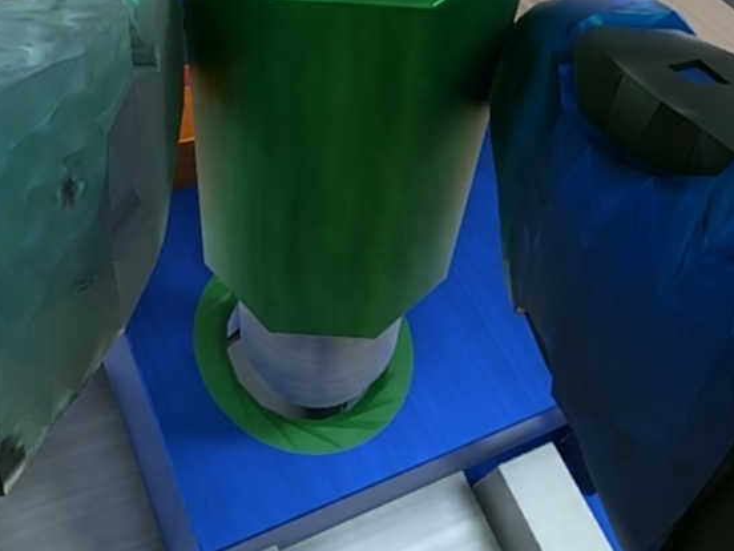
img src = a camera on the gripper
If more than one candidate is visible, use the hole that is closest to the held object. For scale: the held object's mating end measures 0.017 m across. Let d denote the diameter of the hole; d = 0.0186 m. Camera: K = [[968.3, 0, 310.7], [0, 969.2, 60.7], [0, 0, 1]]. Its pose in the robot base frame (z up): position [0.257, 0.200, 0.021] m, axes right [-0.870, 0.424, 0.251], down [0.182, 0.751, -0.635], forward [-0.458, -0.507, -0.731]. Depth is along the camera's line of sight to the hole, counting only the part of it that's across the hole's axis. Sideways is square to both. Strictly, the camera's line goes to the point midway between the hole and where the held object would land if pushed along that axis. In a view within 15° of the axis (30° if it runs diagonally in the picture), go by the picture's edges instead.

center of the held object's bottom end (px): [316, 346]
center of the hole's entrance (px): [305, 338]
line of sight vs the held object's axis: 27°
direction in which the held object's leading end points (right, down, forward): [-0.04, 0.68, 0.73]
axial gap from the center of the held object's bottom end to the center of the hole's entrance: 6 mm
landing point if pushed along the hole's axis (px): [303, 368]
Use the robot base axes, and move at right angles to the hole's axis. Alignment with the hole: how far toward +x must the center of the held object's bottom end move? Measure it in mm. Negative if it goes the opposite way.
-2
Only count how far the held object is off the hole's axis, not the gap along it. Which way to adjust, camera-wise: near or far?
Far.
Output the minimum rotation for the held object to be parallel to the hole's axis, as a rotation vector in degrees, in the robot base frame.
[-7, -10, 0]
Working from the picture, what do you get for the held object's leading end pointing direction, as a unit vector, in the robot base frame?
[-0.18, 0.13, -0.98]
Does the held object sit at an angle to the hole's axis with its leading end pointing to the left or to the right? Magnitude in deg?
right, 12°
